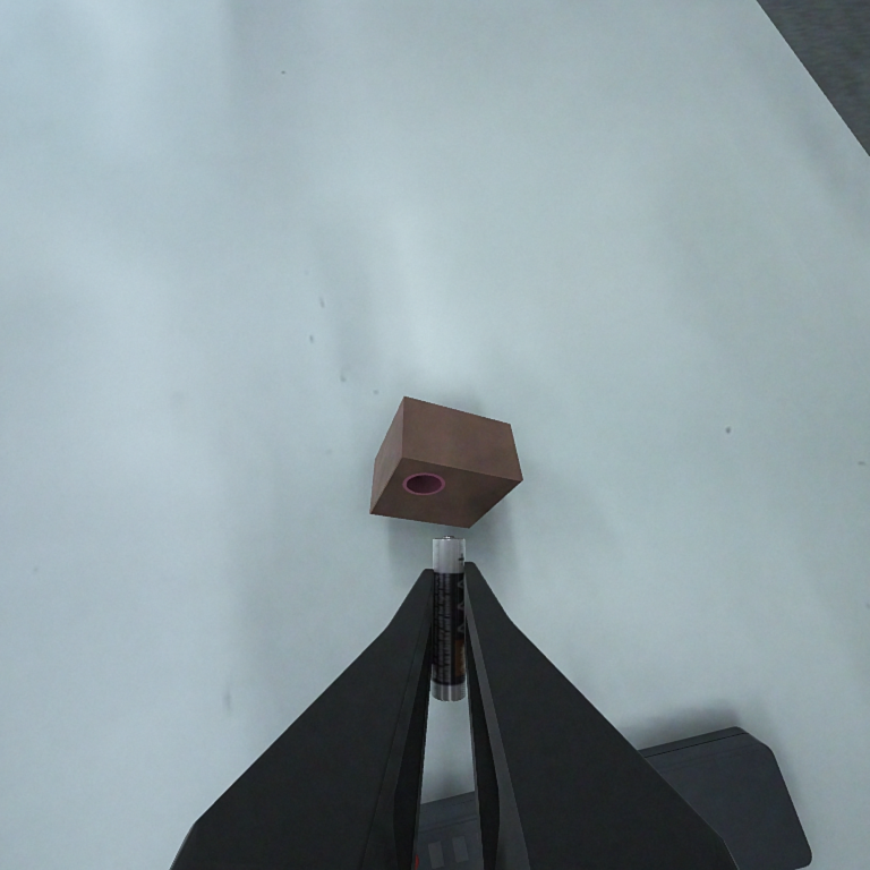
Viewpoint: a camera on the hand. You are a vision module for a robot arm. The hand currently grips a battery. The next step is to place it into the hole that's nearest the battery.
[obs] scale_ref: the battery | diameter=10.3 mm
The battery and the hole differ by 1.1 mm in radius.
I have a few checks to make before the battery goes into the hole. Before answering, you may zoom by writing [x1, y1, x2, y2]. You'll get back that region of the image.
[320, 430, 570, 680]
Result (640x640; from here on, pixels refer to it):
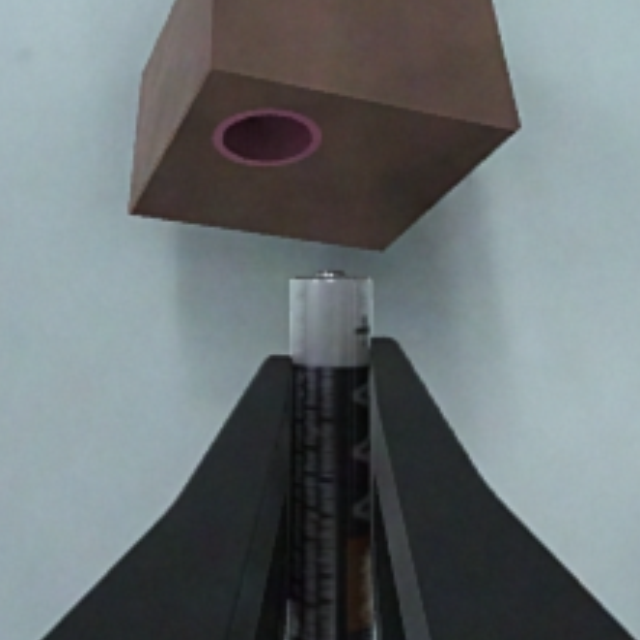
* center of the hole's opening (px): (267, 139)
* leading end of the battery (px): (331, 271)
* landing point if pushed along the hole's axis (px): (323, 146)
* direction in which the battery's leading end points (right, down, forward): [0.01, -0.96, 0.27]
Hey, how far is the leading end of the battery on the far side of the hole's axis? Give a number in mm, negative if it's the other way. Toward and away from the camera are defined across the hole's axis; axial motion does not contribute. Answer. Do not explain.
2
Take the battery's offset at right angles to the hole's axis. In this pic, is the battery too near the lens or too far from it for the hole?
Too far
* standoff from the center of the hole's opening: 18 mm
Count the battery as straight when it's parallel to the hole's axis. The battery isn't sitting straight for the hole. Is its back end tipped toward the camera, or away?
Away
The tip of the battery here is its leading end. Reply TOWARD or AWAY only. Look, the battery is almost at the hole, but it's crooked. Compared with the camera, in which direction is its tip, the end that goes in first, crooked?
TOWARD
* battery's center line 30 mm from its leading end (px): (330, 539)
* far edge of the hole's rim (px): (269, 161)
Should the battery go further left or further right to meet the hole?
left
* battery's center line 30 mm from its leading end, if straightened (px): (347, 547)
